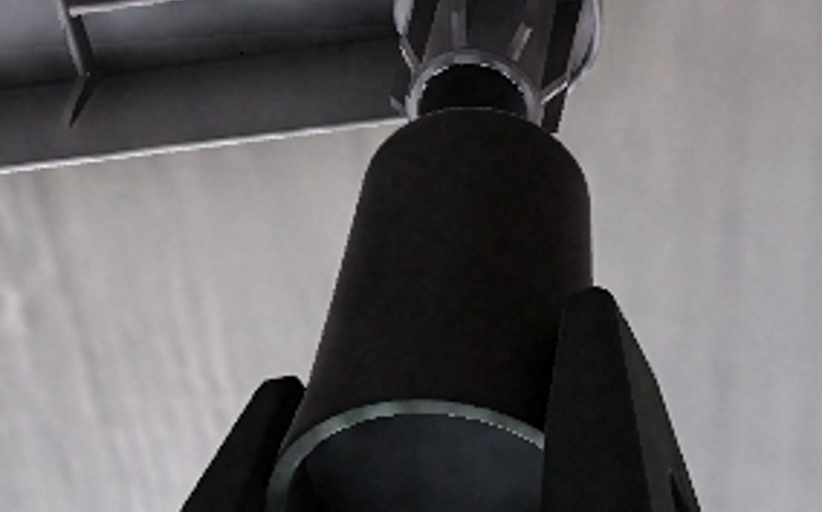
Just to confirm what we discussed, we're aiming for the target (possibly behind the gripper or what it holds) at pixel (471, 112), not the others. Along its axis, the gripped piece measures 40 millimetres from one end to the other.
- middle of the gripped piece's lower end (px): [477, 191]
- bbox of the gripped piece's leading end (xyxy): [364, 100, 590, 276]
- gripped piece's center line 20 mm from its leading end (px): [459, 339]
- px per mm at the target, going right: 9.7
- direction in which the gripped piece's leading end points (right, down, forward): [0.09, -0.47, 0.88]
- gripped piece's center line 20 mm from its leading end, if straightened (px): [449, 315]
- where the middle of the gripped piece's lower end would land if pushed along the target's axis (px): [486, 147]
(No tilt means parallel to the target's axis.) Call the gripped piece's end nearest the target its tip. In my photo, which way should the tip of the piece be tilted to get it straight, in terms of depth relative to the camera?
Away from the camera
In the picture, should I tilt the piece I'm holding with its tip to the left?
No
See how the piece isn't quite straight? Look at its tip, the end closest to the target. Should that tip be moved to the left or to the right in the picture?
Right
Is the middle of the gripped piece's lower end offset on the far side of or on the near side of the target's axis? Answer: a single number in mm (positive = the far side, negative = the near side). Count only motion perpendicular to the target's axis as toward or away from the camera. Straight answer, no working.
3.6
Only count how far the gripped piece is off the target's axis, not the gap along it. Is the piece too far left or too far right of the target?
right
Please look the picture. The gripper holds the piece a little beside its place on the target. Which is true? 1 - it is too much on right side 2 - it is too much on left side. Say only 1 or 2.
1
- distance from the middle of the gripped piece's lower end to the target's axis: 4.4 mm
